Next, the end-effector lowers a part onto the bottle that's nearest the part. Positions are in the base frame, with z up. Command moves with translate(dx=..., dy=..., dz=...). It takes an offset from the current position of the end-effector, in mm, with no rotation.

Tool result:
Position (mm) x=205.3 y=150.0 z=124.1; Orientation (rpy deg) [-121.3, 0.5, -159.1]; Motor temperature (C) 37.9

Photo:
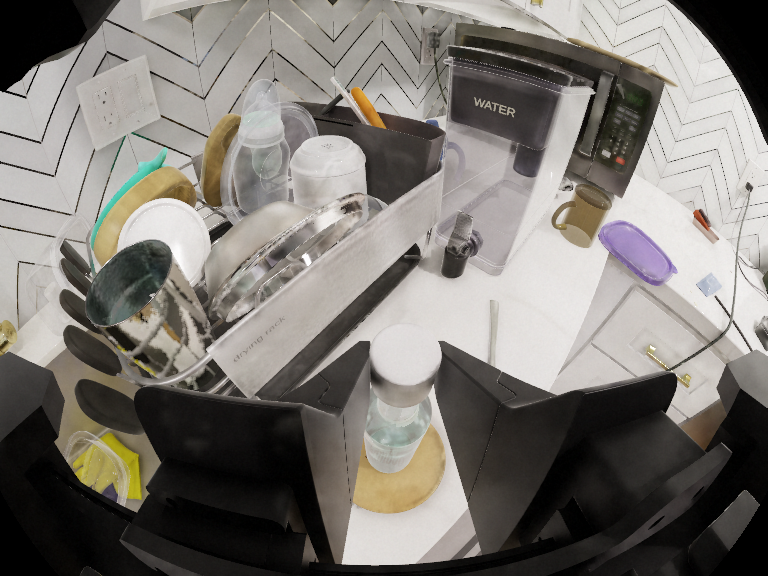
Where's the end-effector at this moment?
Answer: x=205.3 y=150.0 z=124.1
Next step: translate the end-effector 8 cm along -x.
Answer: translate(dx=-80.0, dy=0.0, dz=0.0)
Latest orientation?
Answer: [-121.3, 0.5, -159.1]
